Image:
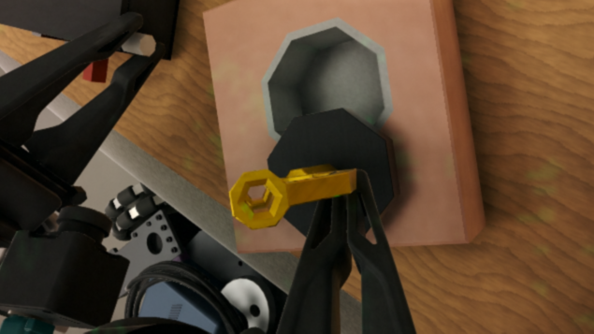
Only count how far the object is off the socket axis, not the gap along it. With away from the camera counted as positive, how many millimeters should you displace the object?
6.3 mm
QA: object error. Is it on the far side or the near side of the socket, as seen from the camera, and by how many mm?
Near side, 6.3 mm
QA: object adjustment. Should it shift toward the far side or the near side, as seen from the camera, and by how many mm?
Far side, 6.3 mm
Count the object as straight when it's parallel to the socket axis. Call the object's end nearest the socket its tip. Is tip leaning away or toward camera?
away
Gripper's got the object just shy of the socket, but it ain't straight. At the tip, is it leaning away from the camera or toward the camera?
Away
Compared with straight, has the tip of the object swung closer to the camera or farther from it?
farther
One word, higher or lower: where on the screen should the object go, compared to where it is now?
higher
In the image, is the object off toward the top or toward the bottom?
Bottom
